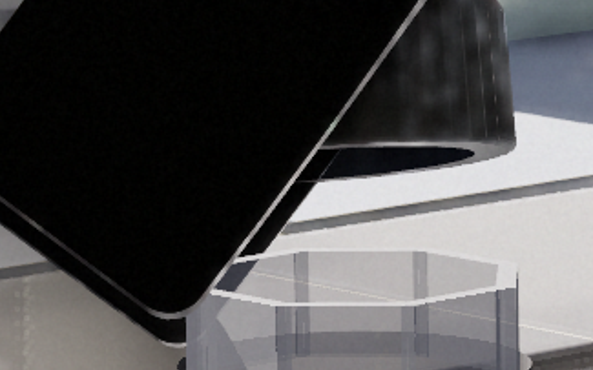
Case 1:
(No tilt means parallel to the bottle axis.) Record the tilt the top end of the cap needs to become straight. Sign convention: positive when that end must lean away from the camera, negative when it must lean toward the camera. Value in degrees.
-14.3°
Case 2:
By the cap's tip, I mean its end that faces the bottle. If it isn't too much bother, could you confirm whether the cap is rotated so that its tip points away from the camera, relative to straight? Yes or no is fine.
No
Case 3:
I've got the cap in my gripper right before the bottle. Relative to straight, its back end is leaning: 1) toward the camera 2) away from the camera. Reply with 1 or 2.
2
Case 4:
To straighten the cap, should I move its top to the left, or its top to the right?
Top to the right
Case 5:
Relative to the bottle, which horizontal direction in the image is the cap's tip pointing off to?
Right
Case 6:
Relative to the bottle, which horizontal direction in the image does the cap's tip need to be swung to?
Left
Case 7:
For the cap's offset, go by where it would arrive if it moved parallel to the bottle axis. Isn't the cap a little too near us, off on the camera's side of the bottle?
No
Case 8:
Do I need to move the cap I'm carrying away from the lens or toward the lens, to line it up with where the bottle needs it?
I need to move it toward the lens.
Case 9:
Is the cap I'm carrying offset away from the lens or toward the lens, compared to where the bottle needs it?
It's offset away from the lens.
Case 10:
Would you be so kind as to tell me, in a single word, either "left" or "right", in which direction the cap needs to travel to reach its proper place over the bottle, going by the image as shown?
right
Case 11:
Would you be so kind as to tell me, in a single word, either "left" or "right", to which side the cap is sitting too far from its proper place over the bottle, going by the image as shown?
left
